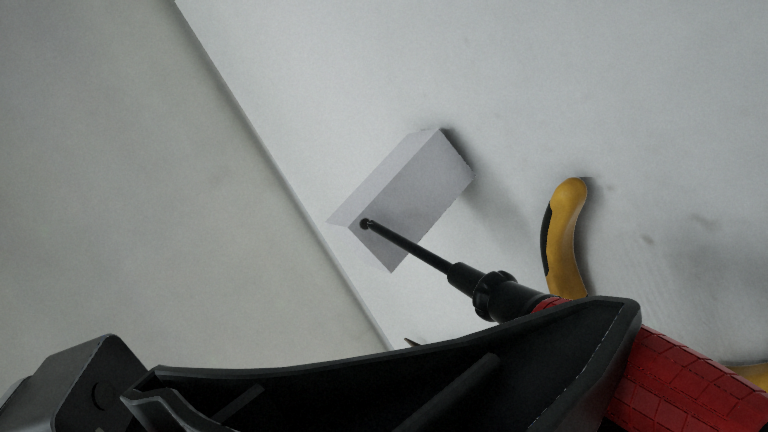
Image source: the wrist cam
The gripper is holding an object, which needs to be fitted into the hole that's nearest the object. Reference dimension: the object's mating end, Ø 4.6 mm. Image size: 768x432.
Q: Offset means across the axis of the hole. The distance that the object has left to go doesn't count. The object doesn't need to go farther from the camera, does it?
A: Yes, it does.
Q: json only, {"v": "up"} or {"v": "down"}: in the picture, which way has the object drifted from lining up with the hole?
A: {"v": "up"}
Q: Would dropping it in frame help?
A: Yes
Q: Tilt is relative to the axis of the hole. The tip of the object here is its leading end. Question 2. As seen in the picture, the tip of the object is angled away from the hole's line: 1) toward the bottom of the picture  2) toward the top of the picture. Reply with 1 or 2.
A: 2
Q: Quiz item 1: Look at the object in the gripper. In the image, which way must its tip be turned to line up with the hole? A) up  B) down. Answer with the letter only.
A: B
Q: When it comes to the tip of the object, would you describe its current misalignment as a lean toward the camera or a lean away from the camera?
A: Toward
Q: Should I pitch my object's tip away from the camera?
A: Yes.
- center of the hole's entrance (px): [365, 223]
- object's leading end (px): [368, 222]
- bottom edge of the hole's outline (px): [364, 229]
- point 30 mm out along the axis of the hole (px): [392, 229]
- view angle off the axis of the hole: 23.2°
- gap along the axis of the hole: 10.3 mm
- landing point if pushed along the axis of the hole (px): [359, 221]
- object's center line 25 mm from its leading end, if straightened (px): [391, 227]
